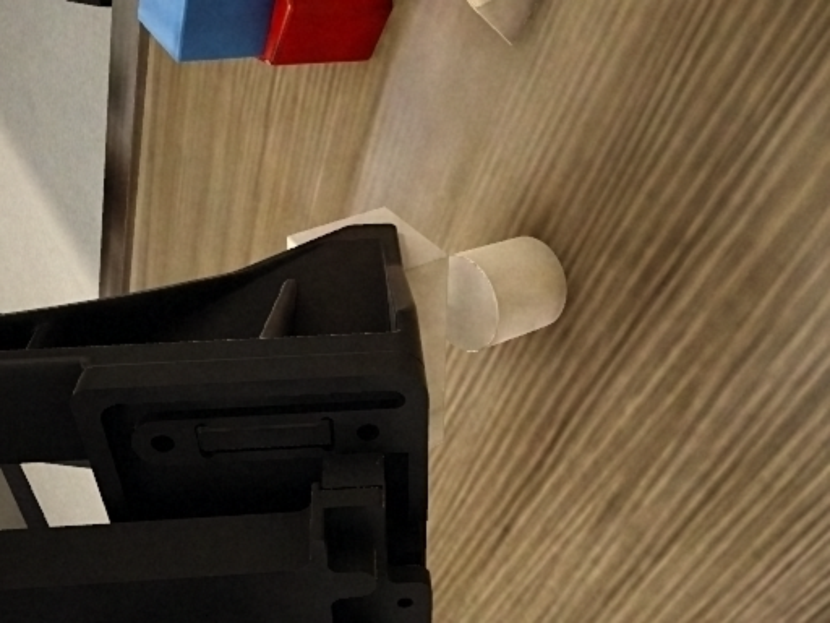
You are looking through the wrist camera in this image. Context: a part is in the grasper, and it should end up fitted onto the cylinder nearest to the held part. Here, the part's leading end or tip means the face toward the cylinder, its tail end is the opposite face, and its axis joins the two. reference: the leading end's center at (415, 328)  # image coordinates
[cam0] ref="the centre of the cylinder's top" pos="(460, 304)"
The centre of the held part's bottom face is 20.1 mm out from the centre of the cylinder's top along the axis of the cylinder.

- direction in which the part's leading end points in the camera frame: [0.84, -0.32, 0.44]
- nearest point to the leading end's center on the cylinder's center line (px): (407, 321)
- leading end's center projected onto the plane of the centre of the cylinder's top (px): (468, 311)

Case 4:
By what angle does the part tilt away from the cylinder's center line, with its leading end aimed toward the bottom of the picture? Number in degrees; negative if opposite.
-3

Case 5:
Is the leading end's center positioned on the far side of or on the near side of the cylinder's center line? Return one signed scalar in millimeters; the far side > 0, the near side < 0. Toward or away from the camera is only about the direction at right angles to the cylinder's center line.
-2.3

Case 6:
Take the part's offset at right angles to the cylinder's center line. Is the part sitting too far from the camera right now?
No

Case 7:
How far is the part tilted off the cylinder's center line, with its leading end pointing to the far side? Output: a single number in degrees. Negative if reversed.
-12

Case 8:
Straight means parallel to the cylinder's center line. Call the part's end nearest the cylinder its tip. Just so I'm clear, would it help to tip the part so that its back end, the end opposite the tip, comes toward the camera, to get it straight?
Yes
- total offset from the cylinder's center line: 3.5 mm
